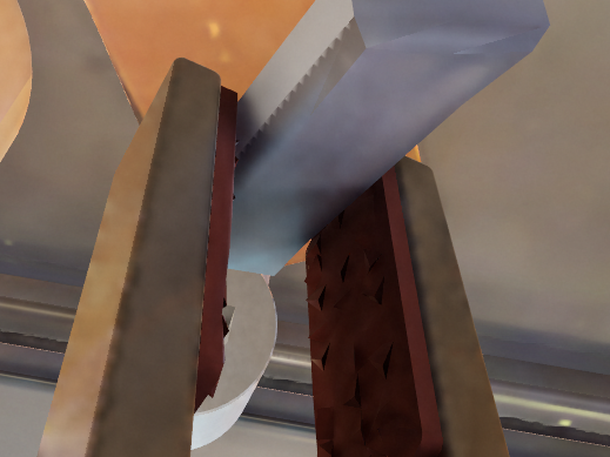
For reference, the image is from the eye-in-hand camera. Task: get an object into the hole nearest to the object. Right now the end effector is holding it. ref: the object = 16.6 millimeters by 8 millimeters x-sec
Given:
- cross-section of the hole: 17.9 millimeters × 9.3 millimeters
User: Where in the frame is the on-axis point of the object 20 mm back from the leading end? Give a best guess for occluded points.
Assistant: (290, 169)

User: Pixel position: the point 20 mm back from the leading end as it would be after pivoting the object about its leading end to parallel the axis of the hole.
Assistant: (234, 176)

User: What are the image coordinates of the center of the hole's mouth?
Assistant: (182, 319)

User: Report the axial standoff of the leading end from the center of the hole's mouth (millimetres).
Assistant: 54.9 mm

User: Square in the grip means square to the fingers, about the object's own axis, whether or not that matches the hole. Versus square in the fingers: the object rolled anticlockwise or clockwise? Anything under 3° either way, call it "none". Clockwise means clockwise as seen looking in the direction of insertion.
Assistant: Anticlockwise

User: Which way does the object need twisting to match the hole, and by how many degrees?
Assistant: Clockwise, 15°

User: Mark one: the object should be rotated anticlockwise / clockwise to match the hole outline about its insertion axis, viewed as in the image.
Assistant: clockwise

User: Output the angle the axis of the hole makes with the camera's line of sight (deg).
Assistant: 18°

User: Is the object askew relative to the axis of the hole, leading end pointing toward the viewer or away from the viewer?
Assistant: Toward

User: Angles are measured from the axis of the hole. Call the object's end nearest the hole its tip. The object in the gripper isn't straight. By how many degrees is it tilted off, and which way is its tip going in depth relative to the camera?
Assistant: 8°, tip toward the camera

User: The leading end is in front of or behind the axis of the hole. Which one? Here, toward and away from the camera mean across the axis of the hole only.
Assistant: In front

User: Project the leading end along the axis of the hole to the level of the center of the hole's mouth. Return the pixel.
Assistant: (190, 358)

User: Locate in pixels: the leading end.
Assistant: (217, 245)

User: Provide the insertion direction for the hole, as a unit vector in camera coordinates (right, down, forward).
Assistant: [-0.13, 0.42, 0.90]

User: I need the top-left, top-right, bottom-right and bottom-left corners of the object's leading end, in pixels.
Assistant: (155, 208), (273, 226), (278, 281), (156, 267)

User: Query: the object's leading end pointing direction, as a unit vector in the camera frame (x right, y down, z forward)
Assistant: [-0.43, 0.46, 0.77]
